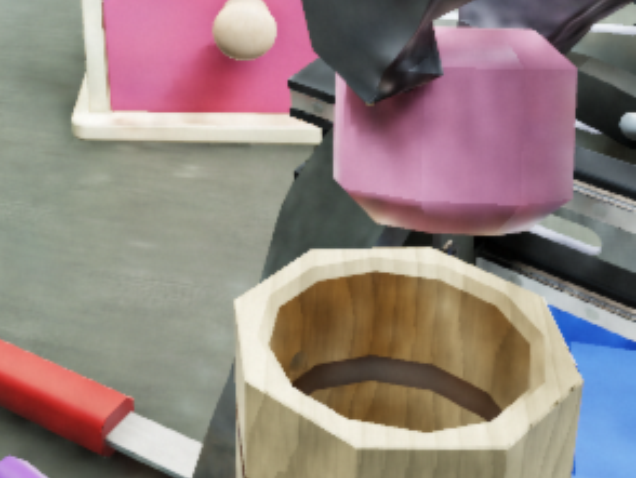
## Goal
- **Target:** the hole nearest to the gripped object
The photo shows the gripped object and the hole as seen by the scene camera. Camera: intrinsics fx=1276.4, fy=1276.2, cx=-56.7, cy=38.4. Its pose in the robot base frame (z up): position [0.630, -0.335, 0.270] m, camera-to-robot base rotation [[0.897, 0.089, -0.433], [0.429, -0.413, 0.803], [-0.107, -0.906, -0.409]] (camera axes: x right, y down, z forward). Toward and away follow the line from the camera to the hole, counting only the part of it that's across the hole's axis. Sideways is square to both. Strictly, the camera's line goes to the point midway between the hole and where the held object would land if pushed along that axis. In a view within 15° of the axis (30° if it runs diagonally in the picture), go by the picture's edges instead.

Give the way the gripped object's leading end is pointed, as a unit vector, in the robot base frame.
[0.06, -0.40, -0.92]
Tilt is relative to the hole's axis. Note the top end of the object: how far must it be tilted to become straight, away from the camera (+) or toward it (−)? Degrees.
-24°
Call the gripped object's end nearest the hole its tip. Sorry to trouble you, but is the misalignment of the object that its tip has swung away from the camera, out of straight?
No
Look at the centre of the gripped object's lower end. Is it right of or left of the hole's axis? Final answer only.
right
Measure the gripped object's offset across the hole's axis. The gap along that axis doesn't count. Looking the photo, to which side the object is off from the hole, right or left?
Right
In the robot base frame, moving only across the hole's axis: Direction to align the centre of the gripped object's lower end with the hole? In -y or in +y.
-y
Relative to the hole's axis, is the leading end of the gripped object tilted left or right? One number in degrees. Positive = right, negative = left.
1
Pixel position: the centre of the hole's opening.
[399, 338]
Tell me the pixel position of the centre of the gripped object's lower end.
[445, 221]
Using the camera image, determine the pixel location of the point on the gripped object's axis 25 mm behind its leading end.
[452, 28]
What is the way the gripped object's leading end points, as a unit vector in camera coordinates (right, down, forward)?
[-0.02, 1.00, 0.03]
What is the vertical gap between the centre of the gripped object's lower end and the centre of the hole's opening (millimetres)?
18 mm
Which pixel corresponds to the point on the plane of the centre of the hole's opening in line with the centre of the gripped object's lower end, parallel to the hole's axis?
[438, 337]
